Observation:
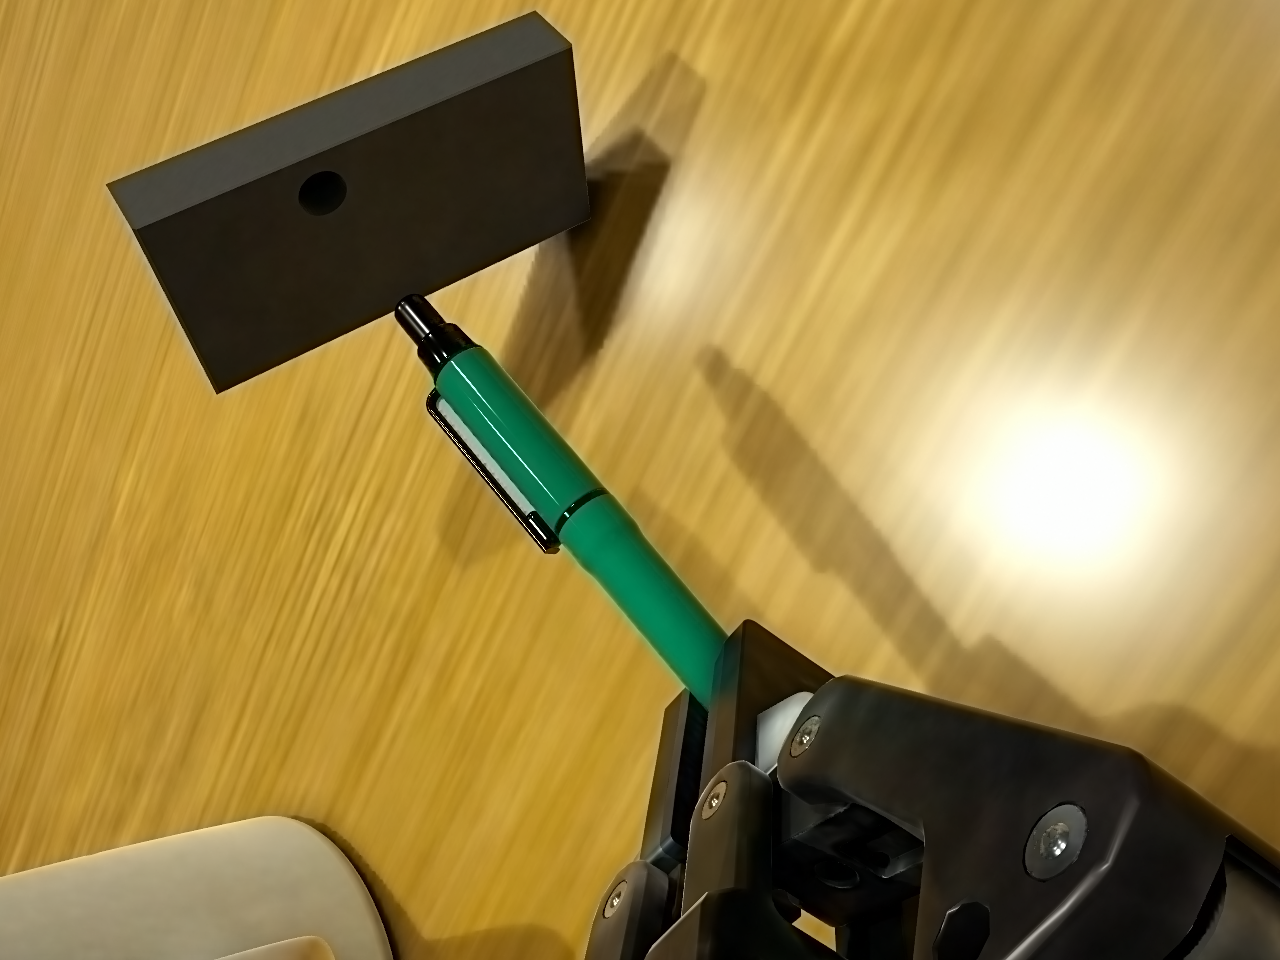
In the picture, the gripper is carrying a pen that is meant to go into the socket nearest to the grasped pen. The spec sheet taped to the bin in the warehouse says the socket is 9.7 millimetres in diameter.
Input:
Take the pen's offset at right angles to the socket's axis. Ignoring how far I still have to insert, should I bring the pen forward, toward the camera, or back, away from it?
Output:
I should bring it forward.

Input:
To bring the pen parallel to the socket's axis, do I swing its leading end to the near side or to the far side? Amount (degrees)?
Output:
Far side, 10°

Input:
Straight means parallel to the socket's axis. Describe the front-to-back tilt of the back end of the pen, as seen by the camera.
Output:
Leaning away from the camera

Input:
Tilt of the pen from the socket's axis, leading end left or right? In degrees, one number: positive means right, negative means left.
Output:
-3

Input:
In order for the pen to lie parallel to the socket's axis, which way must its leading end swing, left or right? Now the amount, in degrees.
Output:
Right, 3°

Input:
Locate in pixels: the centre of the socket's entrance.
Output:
(322,193)

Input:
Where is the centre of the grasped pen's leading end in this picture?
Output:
(406,303)

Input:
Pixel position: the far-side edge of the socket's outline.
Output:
(335,210)

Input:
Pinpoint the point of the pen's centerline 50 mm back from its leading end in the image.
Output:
(569,498)

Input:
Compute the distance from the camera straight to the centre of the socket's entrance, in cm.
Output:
24.2 cm

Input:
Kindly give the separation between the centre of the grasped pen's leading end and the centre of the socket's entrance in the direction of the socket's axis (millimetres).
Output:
30 mm

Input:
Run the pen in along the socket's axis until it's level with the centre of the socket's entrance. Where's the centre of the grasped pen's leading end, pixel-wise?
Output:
(338,214)

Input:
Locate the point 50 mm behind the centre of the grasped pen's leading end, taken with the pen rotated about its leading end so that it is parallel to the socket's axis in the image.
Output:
(544,486)
